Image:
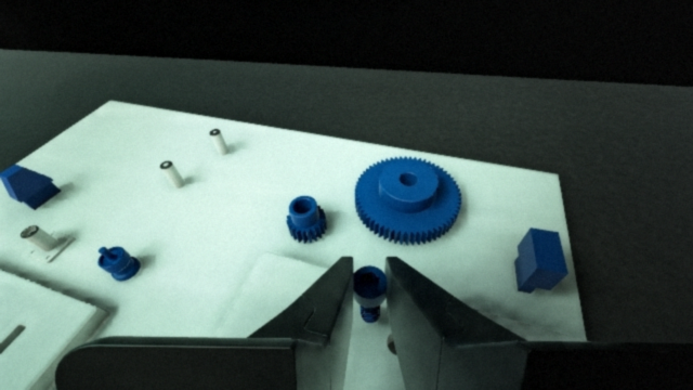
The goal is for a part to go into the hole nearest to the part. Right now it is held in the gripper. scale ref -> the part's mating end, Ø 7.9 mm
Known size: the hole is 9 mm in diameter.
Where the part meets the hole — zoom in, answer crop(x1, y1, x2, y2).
crop(290, 250, 430, 390)
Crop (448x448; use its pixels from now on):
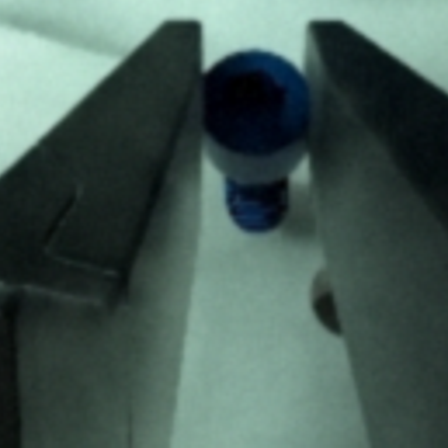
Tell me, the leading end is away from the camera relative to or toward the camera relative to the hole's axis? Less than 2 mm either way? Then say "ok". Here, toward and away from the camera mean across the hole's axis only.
Away
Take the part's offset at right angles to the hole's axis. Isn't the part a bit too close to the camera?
No
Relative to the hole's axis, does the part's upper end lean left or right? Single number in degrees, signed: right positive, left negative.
-1
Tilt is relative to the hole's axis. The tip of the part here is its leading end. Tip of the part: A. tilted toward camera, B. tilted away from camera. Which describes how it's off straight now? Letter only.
A
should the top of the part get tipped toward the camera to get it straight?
yes
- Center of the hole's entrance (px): [347, 296]
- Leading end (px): [256, 202]
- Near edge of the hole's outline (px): [344, 335]
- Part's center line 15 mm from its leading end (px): [255, 151]
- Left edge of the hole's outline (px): [311, 289]
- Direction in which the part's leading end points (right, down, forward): [0.07, 0.68, 0.73]
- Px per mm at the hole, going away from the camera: 8.4
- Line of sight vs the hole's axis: 16°
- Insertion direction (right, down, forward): [0.05, 0.66, 0.75]
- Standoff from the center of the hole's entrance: 6.8 mm
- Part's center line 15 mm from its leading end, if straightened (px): [257, 155]
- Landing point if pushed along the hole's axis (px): [256, 220]
